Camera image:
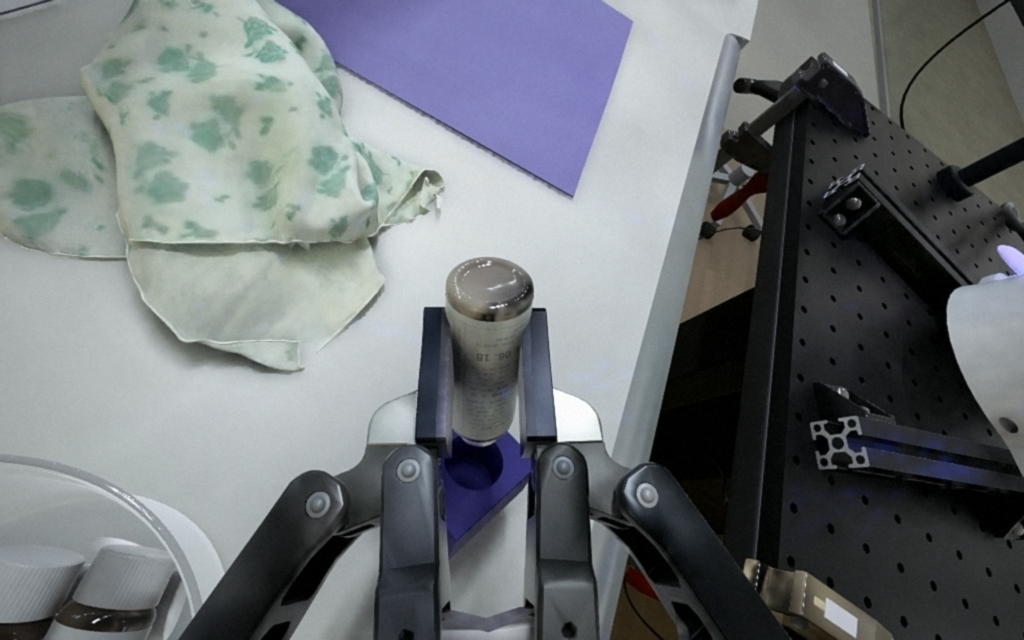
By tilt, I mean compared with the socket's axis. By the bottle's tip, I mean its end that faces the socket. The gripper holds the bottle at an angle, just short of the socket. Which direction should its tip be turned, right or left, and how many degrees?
Left, 10 degrees

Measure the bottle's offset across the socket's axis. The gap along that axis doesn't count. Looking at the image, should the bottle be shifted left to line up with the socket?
No

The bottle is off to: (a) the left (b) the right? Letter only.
a

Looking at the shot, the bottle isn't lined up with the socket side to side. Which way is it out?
Left
